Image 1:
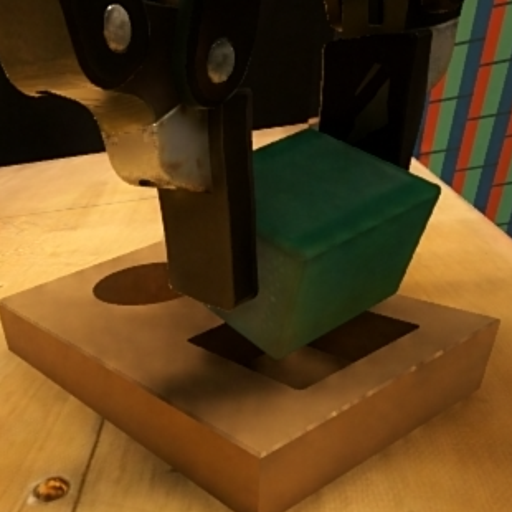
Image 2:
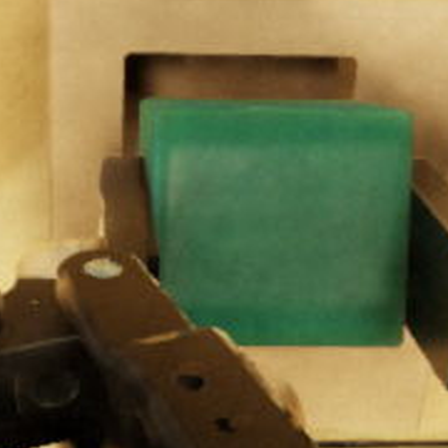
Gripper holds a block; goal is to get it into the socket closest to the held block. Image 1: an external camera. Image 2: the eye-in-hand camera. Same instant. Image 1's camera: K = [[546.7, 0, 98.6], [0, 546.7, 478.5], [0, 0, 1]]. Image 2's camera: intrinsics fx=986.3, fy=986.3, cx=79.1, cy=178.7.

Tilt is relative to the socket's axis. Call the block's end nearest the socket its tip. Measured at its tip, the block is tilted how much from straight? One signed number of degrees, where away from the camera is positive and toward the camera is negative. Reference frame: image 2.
+15°
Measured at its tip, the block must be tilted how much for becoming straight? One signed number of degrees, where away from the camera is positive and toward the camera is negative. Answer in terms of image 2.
-15°
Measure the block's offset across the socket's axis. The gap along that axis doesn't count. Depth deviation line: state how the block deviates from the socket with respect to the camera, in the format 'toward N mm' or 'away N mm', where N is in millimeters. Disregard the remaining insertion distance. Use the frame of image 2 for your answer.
away 5 mm
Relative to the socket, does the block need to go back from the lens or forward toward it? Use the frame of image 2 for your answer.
Forward toward the lens, 5 mm.
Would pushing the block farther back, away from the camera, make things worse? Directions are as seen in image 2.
Yes
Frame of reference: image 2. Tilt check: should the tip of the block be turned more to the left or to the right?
right
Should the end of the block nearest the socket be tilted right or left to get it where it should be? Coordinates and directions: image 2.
right
